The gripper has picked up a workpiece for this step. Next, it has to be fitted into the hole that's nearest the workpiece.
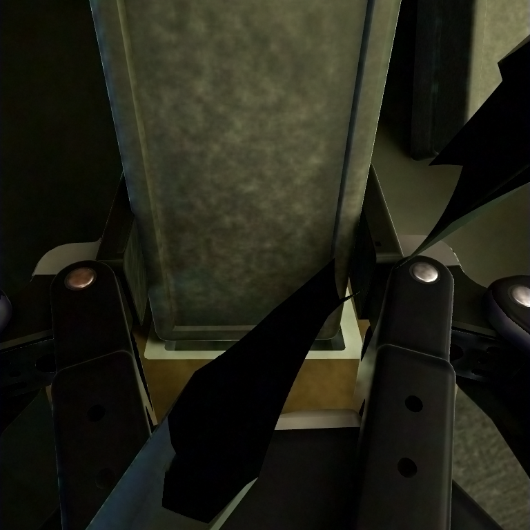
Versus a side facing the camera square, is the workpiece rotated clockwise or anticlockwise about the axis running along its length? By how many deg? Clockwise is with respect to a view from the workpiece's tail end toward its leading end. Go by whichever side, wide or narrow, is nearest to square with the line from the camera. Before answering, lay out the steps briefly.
Across its leading end, its midline runs from [166, 309] to [328, 307]
Square to the camera, that would run from [166, 309] to [328, 307]
So it's rolled about 0°
So: 0 degrees
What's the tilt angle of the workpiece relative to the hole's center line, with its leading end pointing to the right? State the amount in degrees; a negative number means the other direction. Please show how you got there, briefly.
Leading end at [248, 308]
50 mm back along its center line: [247, 162]
If it were straight, that would be at [249, 162]
The difference has a component of 2.6 px to the left
At about 4.12 px/mm, that's 2.6 / 4.12 = 0.6 mm
Its tail end leans asin(0.6 / 50) = 1° that way, so its leading end points to the right
So: 1
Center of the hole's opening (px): [255, 314]
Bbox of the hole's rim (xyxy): [163, 283, 346, 351]
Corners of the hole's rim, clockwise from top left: [176, 283], [331, 284], [346, 350], [163, 351]
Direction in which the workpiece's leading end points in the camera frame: [-0.02, 0.78, 0.63]
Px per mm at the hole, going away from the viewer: 2.2
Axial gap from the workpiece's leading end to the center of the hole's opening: 3.2 mm
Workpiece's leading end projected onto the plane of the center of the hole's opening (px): [247, 315]
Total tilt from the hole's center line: 1 degree
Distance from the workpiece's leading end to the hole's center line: 2.3 mm
